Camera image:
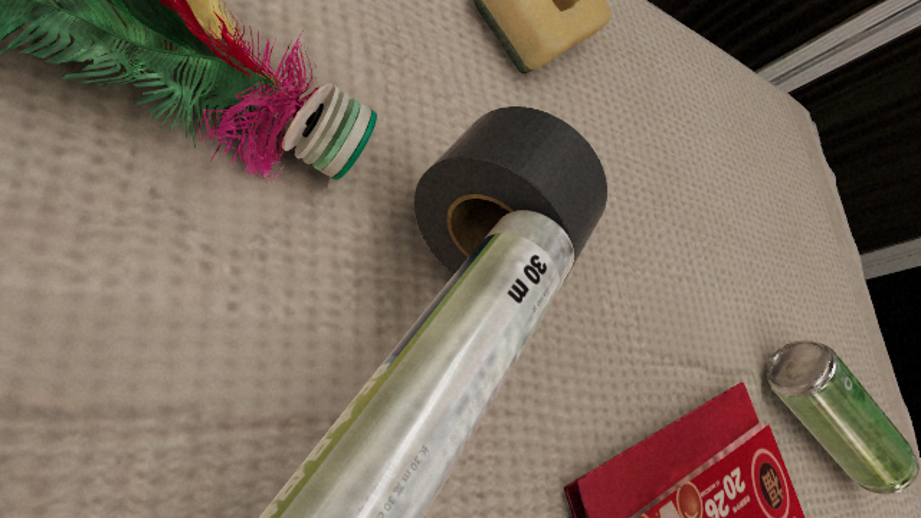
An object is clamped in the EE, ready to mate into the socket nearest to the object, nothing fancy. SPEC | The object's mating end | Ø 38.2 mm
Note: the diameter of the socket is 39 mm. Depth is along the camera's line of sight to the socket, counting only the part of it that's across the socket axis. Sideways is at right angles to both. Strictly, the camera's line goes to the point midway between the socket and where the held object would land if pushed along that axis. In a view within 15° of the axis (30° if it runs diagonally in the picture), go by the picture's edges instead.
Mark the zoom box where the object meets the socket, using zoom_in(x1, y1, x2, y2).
zoom_in(370, 140, 740, 510)
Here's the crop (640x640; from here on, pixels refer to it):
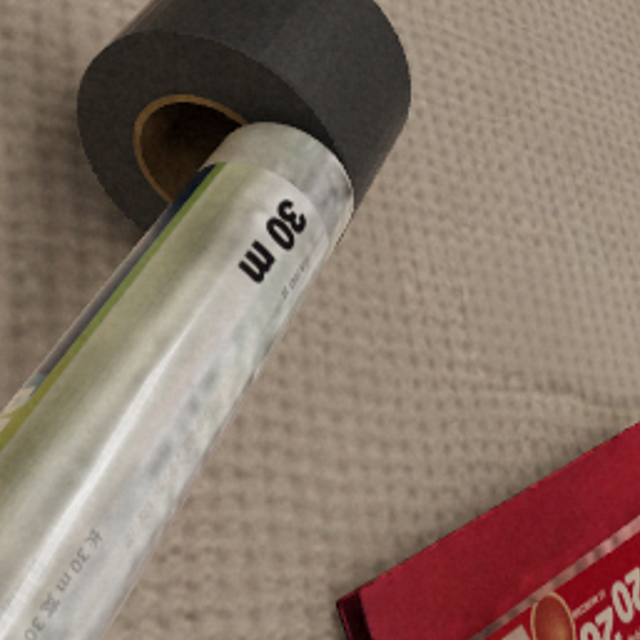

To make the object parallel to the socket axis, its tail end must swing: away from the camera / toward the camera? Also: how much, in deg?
0 deg

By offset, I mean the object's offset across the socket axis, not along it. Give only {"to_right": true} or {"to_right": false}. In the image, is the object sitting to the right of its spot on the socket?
{"to_right": true}

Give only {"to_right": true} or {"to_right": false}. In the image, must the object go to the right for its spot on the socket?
{"to_right": false}

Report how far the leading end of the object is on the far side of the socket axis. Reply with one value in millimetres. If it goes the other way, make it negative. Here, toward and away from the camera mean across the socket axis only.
-13.7

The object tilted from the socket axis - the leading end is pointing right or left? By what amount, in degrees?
right, 1 deg

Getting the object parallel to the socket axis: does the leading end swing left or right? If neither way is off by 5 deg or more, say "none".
none

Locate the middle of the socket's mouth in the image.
[205, 164]

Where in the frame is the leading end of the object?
[285, 181]

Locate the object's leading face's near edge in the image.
[319, 137]

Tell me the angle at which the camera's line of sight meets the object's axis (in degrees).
45 deg

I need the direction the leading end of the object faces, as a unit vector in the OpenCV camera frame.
[0.49, -0.60, 0.64]

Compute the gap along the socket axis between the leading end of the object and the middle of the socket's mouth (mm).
1.6 mm

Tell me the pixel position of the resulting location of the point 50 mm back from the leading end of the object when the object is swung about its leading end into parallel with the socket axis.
[195, 317]

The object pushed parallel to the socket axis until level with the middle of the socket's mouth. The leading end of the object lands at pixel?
[288, 177]
